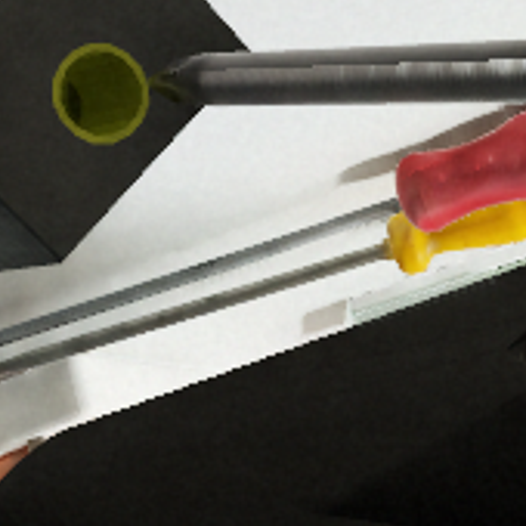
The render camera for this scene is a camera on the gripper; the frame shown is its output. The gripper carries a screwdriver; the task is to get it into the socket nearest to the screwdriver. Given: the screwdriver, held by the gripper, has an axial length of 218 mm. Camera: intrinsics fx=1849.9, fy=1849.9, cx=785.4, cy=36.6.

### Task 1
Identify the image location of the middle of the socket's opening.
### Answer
(101, 93)
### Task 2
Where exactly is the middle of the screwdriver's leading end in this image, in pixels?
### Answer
(148, 82)
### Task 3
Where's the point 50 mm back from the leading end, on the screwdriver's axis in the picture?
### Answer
(416, 74)
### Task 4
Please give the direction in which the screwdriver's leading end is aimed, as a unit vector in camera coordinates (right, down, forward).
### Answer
[-0.72, 0.03, 0.69]
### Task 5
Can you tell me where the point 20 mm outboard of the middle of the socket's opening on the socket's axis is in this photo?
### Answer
(193, 70)
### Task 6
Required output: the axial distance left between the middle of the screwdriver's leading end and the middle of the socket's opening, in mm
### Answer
10.6 mm
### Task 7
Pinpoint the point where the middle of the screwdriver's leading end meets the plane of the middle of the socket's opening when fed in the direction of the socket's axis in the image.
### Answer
(101, 93)
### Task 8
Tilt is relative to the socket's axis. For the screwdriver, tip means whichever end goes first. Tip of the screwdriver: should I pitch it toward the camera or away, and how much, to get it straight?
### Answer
Toward, 3°
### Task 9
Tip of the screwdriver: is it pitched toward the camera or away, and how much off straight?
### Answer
Away, 3°
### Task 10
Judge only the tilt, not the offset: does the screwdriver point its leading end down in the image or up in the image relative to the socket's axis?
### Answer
Up
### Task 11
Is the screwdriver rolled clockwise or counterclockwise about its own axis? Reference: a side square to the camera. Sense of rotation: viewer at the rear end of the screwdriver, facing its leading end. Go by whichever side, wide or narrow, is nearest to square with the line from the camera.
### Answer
Counterclockwise
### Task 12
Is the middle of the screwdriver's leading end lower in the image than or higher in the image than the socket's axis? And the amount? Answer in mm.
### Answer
0.0 mm
